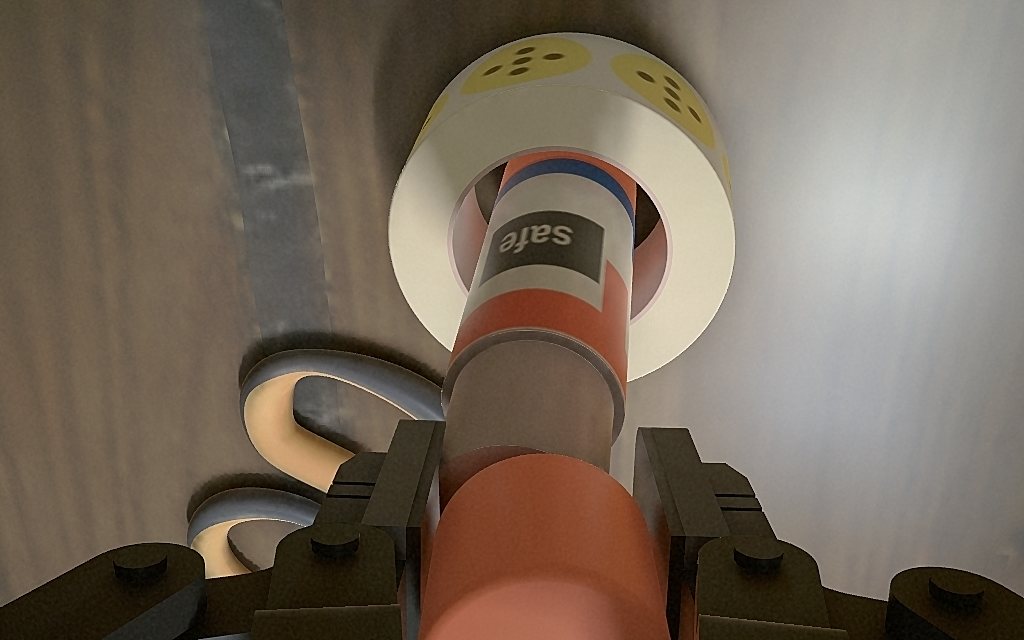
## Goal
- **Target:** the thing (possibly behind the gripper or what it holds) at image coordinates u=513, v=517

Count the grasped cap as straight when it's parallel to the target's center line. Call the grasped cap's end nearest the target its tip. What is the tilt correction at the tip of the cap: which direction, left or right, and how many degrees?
Right, 3.6°

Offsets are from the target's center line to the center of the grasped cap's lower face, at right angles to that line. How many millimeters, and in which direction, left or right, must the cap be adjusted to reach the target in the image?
4.2 mm, left

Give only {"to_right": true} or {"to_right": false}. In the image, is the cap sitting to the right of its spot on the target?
{"to_right": true}

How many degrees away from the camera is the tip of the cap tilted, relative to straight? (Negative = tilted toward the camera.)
17.2°
